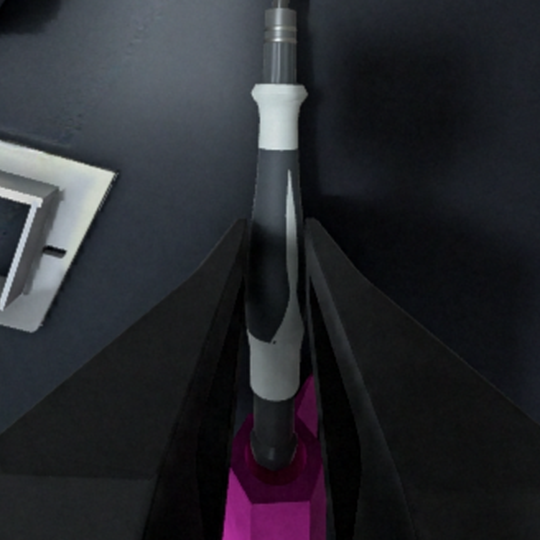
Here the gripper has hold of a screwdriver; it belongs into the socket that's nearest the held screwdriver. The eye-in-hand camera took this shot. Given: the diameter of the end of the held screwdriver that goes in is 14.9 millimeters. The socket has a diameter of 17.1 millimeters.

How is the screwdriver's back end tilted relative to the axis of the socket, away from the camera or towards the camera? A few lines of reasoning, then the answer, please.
If it were straight, the screwdriver would be seen about 44° from end-on
It's seen about 48° from end-on
Its back end leans 48 - 44 = 4° away from the camera, so its leading end points towards the camera
=> away
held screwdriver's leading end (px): (273, 449)
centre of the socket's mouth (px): (275, 452)
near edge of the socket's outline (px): (275, 485)
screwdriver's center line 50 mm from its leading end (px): (276, 267)
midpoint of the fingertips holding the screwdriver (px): (276, 235)
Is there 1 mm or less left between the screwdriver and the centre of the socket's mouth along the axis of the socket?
yes
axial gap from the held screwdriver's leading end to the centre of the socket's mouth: 0.6 mm
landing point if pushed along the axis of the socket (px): (273, 451)
